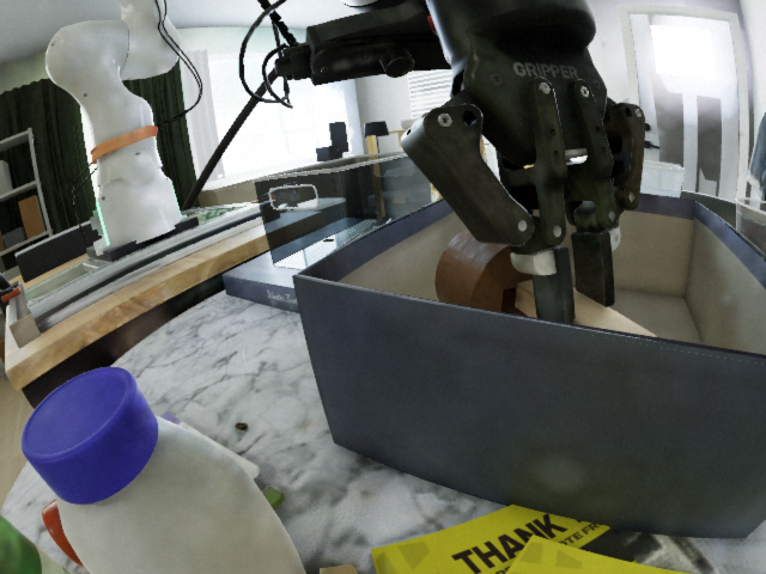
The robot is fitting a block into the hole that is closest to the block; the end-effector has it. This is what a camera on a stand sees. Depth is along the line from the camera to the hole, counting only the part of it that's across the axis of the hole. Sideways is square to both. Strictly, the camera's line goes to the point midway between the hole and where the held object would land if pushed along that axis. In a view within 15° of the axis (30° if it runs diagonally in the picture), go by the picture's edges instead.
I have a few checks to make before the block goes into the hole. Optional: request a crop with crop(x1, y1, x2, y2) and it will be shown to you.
crop(480, 210, 630, 360)
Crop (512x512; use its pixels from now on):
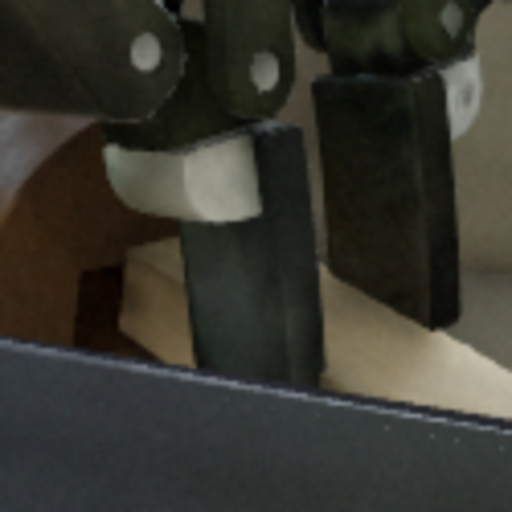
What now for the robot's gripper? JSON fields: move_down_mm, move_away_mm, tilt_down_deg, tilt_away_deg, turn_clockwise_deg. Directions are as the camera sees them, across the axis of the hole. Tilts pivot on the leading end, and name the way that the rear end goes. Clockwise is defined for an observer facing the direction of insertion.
{"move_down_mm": 7.8, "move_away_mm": -1.2, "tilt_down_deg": 0, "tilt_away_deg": -1, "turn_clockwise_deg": 3}
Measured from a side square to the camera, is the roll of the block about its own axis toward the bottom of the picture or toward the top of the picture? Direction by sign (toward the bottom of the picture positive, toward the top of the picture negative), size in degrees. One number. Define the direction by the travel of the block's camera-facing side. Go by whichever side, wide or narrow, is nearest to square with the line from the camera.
34
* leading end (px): (180, 273)
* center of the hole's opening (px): (140, 303)
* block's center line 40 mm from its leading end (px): (350, 380)
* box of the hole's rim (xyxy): [70, 246, 206, 362]
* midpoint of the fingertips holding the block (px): (330, 347)
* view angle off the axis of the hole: 46°
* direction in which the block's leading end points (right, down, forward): [-0.30, -0.37, 0.88]
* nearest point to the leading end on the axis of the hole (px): (152, 311)
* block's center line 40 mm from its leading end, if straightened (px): (348, 378)
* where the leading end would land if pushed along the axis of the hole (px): (168, 266)
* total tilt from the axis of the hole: 1°
